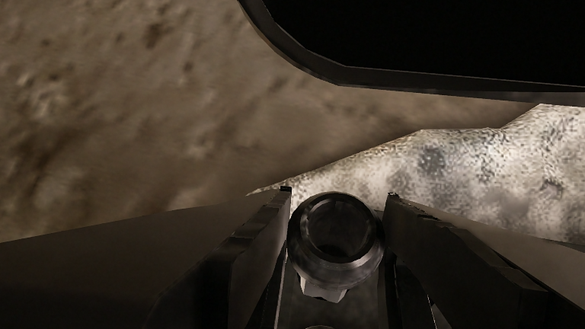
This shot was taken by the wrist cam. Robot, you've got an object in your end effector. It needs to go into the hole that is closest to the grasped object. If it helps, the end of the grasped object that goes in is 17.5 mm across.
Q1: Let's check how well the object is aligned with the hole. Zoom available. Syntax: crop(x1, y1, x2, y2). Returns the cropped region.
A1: crop(270, 169, 430, 329)
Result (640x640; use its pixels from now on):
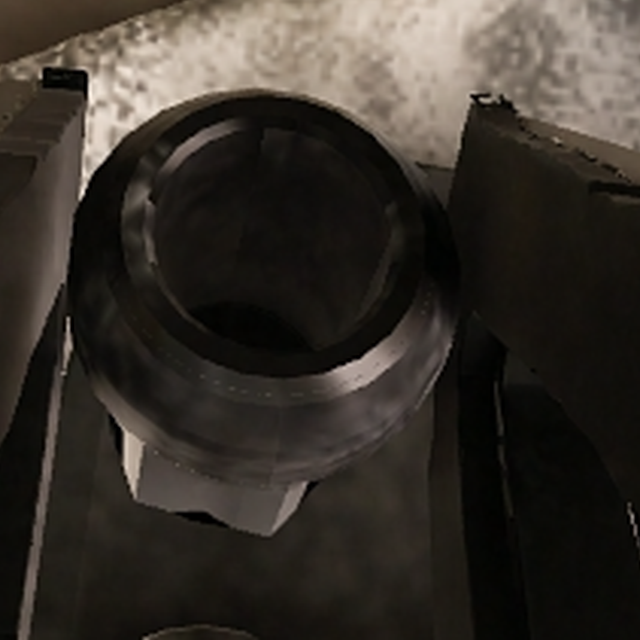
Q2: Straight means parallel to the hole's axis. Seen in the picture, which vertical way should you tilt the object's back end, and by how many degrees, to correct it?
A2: Down, 13°
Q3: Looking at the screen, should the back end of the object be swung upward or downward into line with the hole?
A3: downward
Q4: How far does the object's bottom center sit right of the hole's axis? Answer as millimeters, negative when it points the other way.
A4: -0.5
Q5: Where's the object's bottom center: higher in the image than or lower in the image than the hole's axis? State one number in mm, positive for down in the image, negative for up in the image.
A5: 2.6
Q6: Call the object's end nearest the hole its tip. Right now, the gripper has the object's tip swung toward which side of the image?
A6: Left
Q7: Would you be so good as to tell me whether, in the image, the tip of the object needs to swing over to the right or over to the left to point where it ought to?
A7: It needs to swing 4° over to the right.
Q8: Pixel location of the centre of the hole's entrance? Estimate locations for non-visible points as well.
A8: (225,401)
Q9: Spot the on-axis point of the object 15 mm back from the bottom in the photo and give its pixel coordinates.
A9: (248,324)
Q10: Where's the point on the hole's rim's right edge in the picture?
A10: (346,401)
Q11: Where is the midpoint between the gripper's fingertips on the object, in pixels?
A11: (261,191)
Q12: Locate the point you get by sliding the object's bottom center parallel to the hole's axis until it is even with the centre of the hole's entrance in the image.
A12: (219,437)
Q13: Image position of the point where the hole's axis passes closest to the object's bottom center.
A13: (233,367)
